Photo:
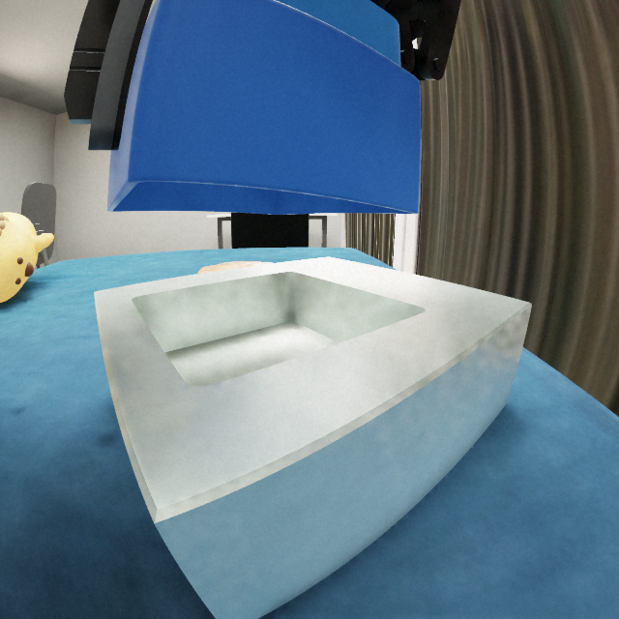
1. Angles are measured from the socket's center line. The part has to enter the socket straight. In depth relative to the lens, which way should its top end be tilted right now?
Toward the lens
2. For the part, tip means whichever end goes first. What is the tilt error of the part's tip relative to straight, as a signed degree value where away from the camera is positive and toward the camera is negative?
-3.9°
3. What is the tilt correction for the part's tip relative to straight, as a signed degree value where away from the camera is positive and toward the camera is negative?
+3.9°
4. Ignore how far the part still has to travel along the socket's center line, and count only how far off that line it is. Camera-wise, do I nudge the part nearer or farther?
farther
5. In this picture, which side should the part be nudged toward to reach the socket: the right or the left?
It should be nudged toward the right.
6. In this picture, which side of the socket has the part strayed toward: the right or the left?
It has strayed toward the left.
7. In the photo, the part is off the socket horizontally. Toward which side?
The left side
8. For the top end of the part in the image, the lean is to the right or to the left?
right
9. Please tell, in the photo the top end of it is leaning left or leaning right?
right
